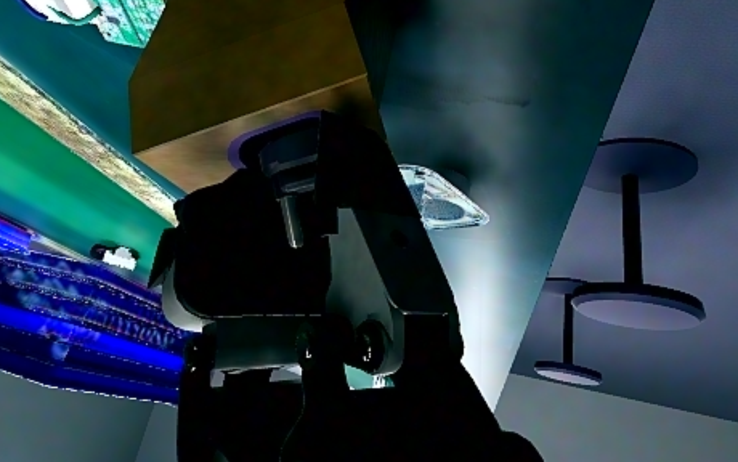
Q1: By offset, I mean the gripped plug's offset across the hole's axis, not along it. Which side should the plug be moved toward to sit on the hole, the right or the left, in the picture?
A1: left

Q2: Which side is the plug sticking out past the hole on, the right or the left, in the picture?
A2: right

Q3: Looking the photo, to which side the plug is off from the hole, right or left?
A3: Right

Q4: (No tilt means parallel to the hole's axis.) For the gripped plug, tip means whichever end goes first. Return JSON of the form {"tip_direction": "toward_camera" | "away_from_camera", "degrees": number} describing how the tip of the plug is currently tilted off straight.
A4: {"tip_direction": "toward_camera", "degrees": 13}

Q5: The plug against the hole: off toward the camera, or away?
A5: toward the camera

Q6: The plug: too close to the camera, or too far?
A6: Too close
